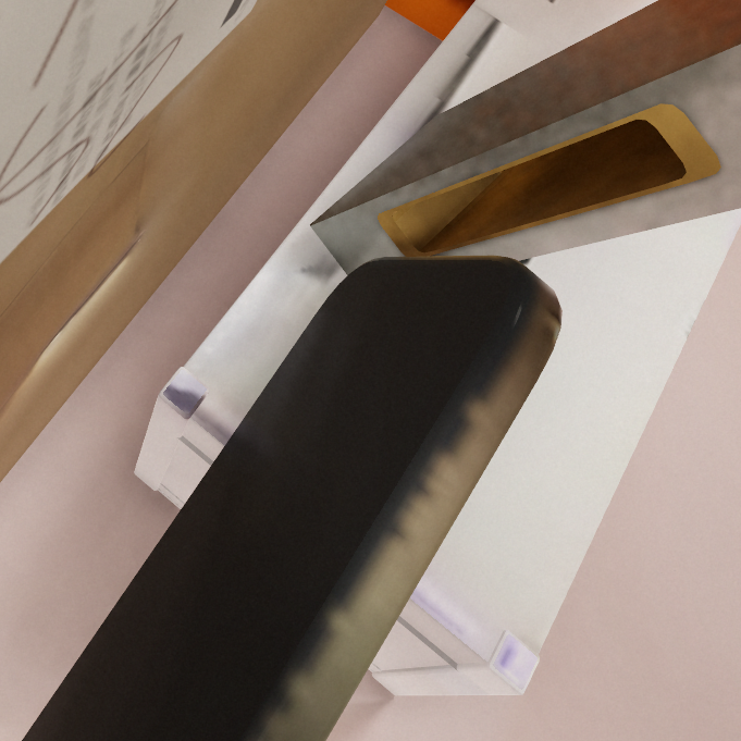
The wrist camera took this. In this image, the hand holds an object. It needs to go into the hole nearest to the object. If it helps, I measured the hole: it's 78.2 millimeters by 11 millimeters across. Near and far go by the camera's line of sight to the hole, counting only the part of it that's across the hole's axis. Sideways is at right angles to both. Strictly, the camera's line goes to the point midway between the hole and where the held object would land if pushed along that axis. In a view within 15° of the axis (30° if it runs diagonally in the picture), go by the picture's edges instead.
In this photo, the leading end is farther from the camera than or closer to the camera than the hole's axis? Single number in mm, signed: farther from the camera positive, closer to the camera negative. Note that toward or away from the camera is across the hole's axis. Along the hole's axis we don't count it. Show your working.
Leading end at (451, 268), hole at (511, 198)
Gap along the axis ≈ 10.7 mm
Pushed straight in, it lands at (486, 234)
Its miss has a component of 42.8 px farther from the camera
Scale that way ≈ 2.96 px/mm
Offset = 42.8 / 2.96 = 14.5 mm
So: +14.5

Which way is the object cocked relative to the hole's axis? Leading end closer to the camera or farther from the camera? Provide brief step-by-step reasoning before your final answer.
If it were straight, the object would be seen about 60° from end-on
It's seen about 74° from end-on
Its tail end leans 74 - 60 = 14° farther from the camera, so its leading end points closer to the camera
So: Closer

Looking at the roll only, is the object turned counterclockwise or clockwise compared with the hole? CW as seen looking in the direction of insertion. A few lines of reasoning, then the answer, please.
Across its leading end, its midline runs from (433, 252) to (470, 283)
Matched to the hole, that would run from (432, 252) to (471, 283)
So it's rolled about 2° clockwise
So: Clockwise

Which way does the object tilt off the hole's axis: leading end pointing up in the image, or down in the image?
Up
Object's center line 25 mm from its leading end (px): (379, 380)
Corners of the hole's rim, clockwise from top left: (388, 214), (646, 115), (693, 176), (419, 254)
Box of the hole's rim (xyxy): [388, 115, 693, 254]
